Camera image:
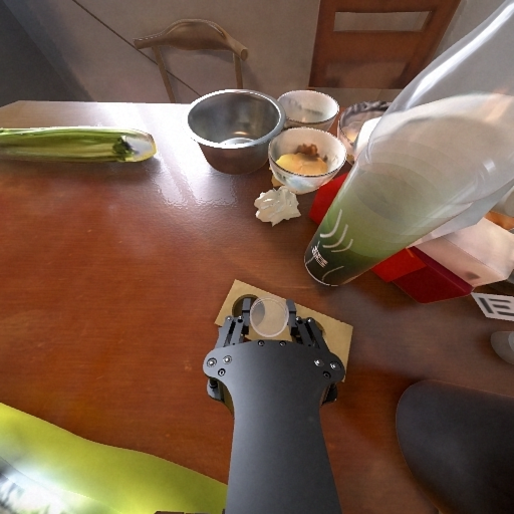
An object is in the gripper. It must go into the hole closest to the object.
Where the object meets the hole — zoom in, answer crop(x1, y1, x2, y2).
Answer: crop(210, 270, 330, 390)
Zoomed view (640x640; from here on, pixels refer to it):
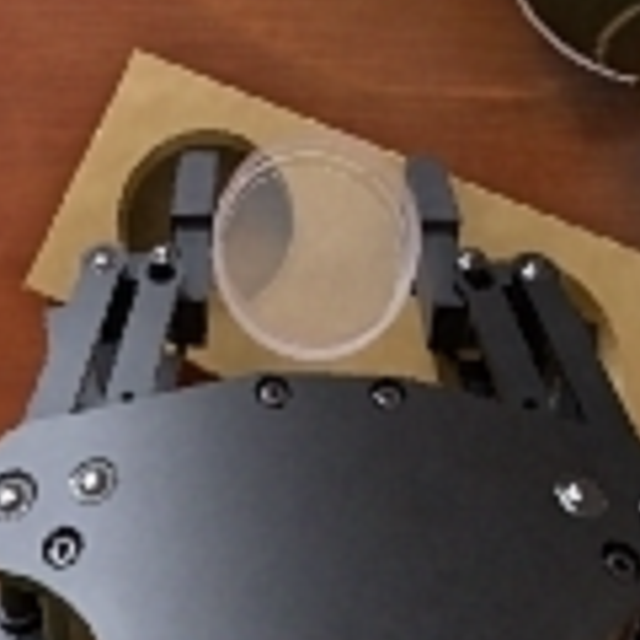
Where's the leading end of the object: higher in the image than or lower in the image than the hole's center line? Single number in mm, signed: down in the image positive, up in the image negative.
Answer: 9.7
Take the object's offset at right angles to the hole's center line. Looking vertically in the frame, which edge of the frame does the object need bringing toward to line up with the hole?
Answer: The top edge
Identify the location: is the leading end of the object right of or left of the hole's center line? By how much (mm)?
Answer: right, 21.1 mm
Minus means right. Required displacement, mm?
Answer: 21.1 mm
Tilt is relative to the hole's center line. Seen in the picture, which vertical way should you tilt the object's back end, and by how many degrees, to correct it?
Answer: Down, 5°
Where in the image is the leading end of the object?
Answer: x=309, y=256
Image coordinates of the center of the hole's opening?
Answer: x=205, y=217
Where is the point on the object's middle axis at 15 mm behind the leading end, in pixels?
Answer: x=315, y=239
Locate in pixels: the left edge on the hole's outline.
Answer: x=116, y=217
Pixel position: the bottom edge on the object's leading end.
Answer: x=313, y=356
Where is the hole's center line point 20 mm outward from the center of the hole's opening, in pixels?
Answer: x=200, y=203
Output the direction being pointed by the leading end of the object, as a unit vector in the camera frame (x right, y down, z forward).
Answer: [-0.01, 0.51, 0.86]
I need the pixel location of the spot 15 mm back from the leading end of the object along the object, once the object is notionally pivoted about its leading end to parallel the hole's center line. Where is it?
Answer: x=315, y=247
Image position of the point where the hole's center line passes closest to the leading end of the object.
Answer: x=201, y=203
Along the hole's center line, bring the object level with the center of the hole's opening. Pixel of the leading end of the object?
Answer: x=304, y=266
